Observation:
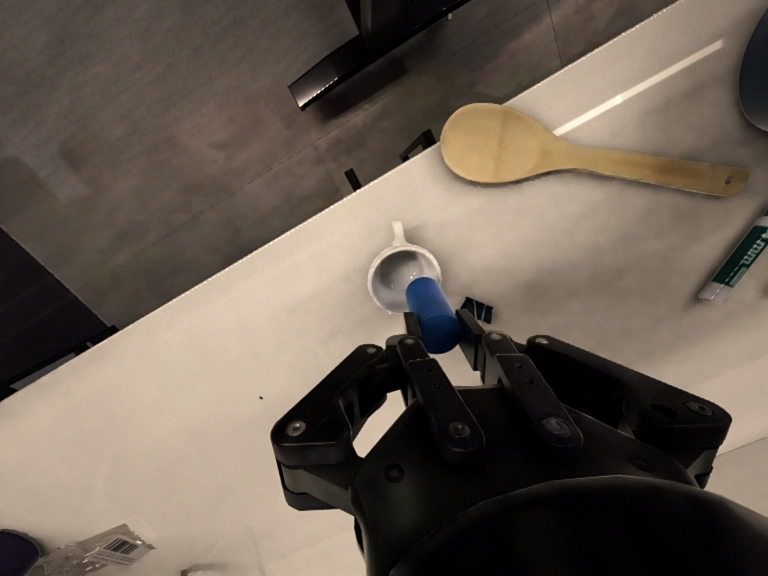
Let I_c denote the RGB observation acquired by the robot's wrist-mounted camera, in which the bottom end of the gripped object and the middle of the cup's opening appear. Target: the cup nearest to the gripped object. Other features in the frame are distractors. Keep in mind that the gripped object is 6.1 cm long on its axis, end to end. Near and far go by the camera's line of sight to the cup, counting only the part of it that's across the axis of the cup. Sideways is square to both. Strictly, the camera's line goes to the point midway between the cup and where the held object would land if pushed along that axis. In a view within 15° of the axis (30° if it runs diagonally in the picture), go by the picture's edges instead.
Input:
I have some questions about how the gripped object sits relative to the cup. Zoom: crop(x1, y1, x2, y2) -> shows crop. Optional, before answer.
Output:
crop(310, 200, 500, 390)
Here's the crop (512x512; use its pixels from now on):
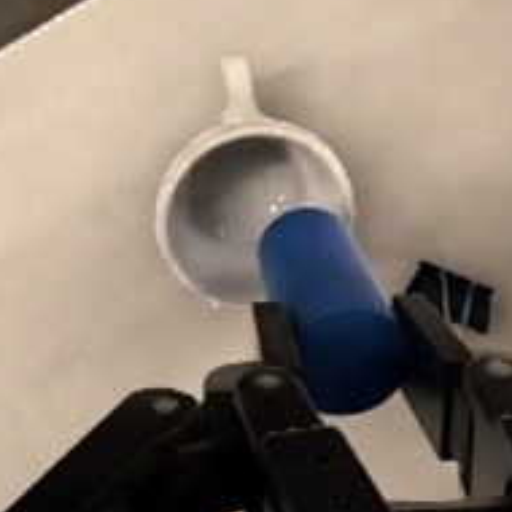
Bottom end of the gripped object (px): (304, 251)
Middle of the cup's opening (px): (257, 225)
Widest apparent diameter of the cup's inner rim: 181 px
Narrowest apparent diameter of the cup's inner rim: 167 px
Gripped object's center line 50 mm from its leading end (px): (336, 339)
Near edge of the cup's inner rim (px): (218, 146)
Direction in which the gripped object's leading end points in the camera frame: [-0.02, -0.40, 0.92]
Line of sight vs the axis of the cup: 21°
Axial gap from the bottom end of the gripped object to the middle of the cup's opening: 8.0 mm
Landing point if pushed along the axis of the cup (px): (299, 242)
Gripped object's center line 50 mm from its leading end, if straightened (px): (346, 328)
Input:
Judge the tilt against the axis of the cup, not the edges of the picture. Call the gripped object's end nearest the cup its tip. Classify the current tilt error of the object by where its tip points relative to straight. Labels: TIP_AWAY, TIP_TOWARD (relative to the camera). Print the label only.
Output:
TIP_TOWARD
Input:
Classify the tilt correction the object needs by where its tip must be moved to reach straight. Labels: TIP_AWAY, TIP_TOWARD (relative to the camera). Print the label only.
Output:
TIP_AWAY
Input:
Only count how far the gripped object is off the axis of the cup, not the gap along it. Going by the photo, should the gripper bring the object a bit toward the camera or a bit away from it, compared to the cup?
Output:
A bit toward the camera, 11.2 mm.
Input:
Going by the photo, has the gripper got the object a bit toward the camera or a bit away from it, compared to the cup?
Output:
A bit away from the camera, 11.2 mm.
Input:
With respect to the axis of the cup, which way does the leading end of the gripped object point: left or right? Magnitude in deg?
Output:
Right, 4°
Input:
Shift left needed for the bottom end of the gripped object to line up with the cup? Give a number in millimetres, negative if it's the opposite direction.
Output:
+9.5
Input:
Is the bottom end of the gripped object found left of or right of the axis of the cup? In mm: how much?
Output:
Right, 9.5 mm
